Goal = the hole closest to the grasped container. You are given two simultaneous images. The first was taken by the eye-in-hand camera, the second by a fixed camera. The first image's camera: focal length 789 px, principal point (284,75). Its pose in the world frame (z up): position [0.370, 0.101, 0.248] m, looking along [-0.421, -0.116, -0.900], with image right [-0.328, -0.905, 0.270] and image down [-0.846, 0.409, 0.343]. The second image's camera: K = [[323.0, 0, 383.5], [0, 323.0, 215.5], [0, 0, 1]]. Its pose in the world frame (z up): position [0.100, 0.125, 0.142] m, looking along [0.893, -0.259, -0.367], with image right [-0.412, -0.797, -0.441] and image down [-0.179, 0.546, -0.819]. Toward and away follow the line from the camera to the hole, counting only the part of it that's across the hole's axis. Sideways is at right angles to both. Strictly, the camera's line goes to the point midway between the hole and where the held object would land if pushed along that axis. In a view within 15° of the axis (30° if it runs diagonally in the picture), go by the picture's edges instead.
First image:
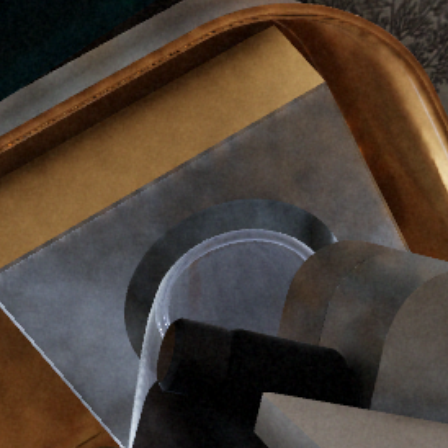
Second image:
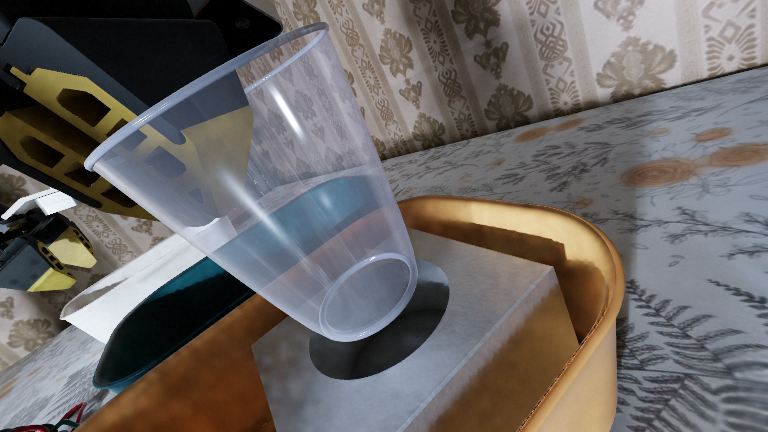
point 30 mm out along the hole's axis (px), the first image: (265,369)
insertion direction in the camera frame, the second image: [0.44, 0.82, 0.37]
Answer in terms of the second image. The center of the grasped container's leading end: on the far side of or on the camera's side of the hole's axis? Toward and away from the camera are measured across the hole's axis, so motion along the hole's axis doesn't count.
far side
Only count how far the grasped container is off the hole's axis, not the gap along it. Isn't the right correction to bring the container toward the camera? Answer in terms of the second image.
Yes
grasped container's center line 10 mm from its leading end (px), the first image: (248,323)
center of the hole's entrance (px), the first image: (240,300)
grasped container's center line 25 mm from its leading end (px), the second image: (337,253)
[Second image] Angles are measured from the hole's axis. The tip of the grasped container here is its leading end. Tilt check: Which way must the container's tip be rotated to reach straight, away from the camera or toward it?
The tip must be rotated 3° toward the camera.
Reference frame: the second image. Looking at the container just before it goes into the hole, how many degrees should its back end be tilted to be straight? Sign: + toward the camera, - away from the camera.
-3°
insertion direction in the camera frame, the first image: [-0.27, -0.34, 0.90]
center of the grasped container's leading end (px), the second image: (368,294)
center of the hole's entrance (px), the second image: (376,309)
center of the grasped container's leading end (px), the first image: (241,299)
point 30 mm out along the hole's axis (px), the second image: (343,255)
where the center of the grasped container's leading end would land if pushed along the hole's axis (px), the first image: (237,287)
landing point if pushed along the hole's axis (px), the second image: (374,303)
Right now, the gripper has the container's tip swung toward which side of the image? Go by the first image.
Right
